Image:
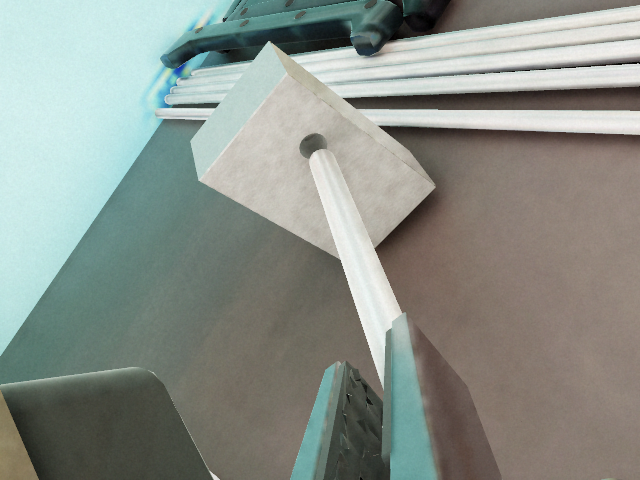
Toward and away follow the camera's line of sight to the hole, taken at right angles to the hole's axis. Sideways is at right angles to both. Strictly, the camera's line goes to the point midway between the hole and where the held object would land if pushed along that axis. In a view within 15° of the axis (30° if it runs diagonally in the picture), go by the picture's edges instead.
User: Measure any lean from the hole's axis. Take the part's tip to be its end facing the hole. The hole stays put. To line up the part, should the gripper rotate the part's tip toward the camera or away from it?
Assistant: Rotate the tip 10.0° toward the camera.
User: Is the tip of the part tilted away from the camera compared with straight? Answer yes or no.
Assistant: yes
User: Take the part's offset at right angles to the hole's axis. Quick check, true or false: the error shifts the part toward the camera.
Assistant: False
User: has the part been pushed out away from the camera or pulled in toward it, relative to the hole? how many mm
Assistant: pushed out away from the camera, 1.5 mm
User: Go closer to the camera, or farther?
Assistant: Closer.
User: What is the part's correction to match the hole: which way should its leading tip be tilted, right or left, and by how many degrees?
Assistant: Left, 3.0 degrees
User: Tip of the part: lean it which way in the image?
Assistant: Left
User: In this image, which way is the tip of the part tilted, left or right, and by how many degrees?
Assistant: Right, 3.0 degrees
